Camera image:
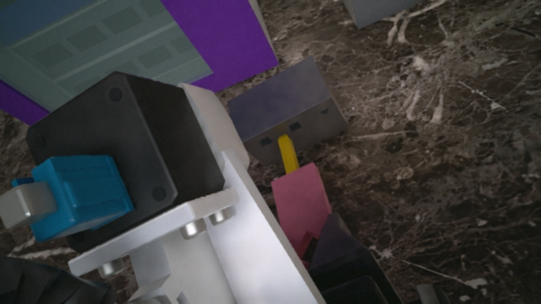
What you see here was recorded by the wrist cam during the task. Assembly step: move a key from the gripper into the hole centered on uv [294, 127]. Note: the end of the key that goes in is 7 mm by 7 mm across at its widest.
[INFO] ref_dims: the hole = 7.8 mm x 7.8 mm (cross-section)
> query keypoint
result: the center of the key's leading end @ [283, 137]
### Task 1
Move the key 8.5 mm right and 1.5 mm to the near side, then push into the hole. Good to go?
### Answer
Not yet. Tilt the key's tail end 2.8 degrees right and 9.4 degrees to the far side, pivoting on its leading end. Then make that move, and guide it straight in.
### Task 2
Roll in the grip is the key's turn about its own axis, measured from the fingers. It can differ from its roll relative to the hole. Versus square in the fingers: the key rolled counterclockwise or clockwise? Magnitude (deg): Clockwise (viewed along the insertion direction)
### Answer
Can't tell exactly from this view: somewhere between 20.0 degrees clockwise and 19.0 degrees counterclockwise. I'd look again from closer, or from another side.
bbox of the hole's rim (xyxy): [286, 121, 301, 132]
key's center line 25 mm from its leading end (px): [292, 167]
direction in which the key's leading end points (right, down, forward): [-0.17, -0.74, 0.65]
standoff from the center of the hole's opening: 3.7 mm
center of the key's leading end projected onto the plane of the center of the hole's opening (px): [282, 132]
